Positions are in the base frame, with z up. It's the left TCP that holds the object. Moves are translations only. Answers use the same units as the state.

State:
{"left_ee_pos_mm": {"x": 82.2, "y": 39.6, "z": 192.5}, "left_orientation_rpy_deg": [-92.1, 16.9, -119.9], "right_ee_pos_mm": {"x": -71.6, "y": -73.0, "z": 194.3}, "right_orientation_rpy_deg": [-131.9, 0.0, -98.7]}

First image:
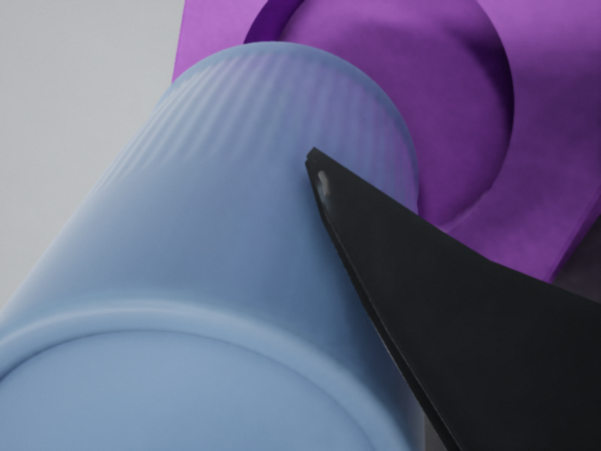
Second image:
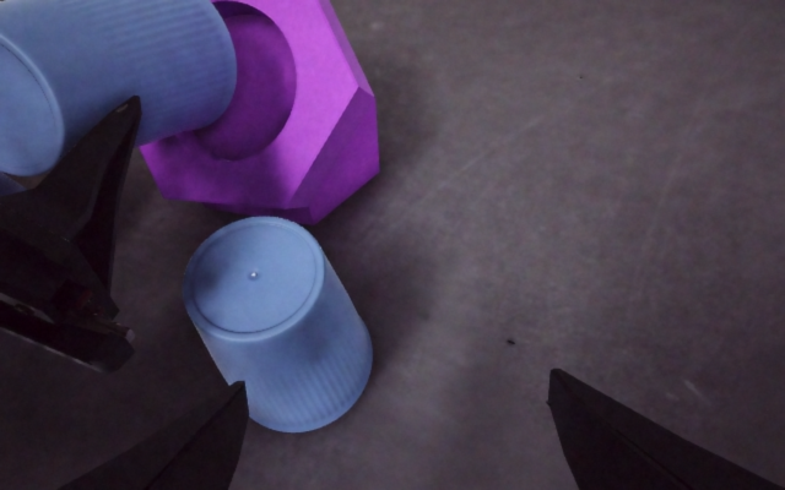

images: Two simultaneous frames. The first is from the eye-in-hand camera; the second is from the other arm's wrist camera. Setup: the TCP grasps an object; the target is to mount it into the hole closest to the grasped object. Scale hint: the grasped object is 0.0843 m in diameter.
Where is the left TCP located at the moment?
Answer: {"x": 82.2, "y": 39.6, "z": 192.5}
